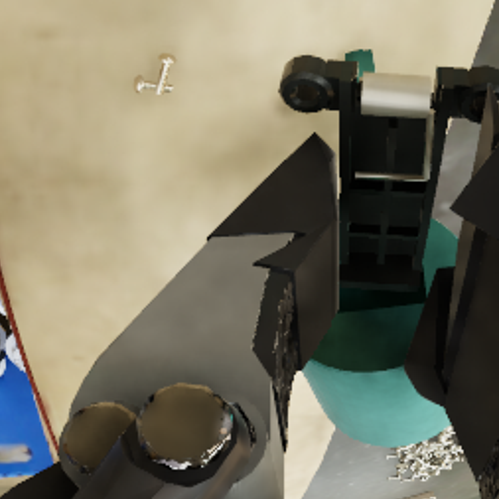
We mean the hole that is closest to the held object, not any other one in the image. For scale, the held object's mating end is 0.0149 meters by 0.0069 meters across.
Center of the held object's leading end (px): (379, 274)
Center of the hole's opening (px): (371, 282)
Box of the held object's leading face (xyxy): [338, 256, 419, 292]
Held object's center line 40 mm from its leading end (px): (393, 125)
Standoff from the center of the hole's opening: 4 mm
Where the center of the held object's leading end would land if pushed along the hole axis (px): (382, 284)
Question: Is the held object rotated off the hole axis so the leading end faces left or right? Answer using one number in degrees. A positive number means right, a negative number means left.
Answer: -9
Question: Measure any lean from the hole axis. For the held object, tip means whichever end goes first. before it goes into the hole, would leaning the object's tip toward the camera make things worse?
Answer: no
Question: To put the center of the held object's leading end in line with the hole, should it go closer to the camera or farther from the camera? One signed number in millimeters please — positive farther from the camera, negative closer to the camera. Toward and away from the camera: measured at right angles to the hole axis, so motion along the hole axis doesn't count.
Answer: 1
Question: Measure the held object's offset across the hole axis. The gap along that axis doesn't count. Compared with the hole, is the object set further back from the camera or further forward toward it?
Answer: Further forward
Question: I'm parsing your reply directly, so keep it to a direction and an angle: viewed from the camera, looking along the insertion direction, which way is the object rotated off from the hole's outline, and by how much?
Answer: clockwise 6°
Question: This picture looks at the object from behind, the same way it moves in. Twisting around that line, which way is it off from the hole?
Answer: Clockwise.
